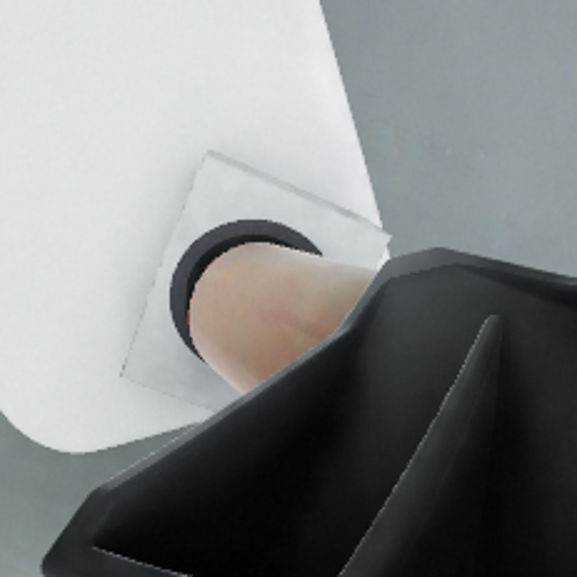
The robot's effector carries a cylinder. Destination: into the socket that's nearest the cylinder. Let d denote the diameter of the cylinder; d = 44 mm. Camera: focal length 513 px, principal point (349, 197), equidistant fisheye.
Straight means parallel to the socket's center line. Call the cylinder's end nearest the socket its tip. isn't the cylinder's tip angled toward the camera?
no

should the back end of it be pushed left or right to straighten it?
left

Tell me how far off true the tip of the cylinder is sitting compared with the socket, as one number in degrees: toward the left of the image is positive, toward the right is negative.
23°
